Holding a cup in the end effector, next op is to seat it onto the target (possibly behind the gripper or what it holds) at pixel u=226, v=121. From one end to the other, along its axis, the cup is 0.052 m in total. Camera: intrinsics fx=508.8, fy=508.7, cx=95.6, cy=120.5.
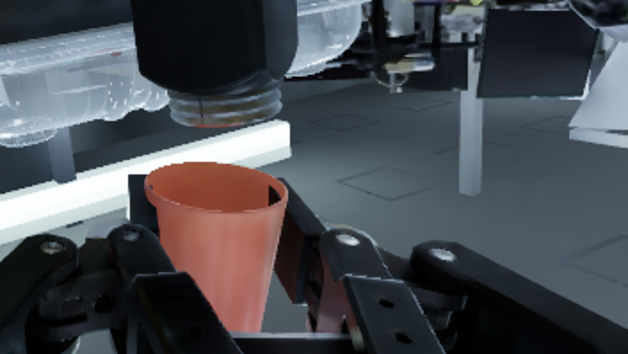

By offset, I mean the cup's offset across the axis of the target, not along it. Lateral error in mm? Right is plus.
-5.0 mm

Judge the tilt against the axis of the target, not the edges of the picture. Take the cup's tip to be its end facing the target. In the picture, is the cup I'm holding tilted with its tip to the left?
No

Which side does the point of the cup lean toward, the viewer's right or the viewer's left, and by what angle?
The viewer's right, 8.0°
